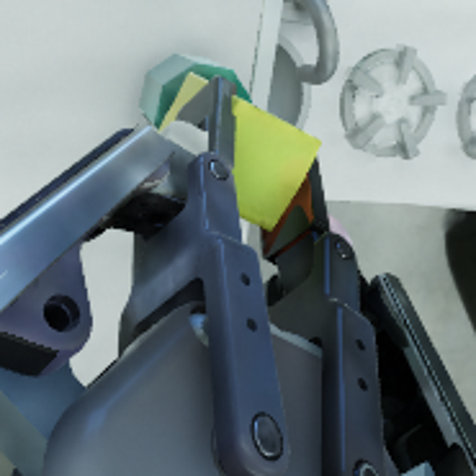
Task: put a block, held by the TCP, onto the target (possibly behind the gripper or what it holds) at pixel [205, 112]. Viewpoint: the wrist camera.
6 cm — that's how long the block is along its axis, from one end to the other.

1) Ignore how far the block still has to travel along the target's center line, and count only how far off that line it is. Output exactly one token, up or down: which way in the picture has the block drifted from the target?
down

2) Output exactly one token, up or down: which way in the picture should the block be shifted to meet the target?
up

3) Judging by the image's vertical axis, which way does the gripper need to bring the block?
Up

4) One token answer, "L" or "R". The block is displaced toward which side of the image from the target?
L

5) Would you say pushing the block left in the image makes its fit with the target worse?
Yes

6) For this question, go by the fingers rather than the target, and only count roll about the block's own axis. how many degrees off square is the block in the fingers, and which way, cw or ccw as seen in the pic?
6° ccw

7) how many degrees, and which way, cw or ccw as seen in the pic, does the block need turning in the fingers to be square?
6° cw

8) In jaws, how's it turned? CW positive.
-6°
